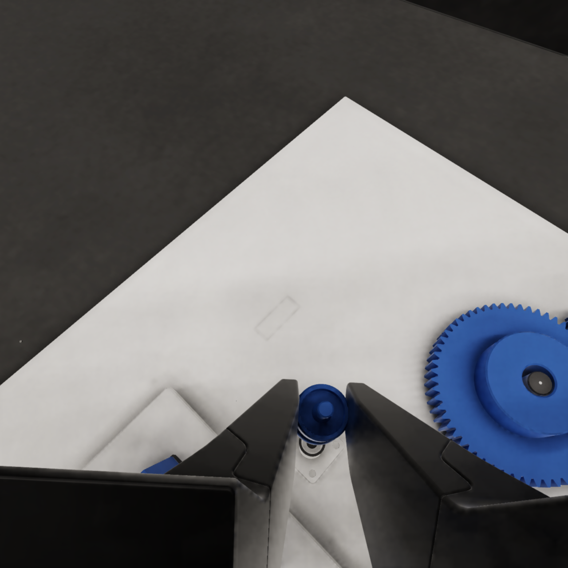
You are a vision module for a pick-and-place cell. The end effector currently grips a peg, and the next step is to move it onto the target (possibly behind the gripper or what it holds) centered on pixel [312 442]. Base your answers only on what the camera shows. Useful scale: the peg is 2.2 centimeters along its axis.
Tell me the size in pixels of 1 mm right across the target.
3.2

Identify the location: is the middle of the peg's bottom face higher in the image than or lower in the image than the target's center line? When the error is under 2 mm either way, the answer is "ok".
Higher

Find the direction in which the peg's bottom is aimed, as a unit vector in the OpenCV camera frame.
[-0.02, 0.37, 0.93]

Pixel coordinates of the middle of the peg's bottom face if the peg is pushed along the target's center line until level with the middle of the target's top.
x=313, y=427

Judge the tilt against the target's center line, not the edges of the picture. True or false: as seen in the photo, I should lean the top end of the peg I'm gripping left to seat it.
True

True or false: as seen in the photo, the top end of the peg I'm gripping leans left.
False

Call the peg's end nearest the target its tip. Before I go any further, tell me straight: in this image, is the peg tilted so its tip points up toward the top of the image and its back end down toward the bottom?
Yes

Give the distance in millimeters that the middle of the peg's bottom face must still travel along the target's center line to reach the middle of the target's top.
Hard to tell from nearly end-on: about 19 to 34 mm. A look from the side would help.

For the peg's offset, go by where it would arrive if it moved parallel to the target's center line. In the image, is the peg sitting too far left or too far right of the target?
Right

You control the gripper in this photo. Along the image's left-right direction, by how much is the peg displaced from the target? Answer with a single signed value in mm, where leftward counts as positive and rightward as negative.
-0.6 mm

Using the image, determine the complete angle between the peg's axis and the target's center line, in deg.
5
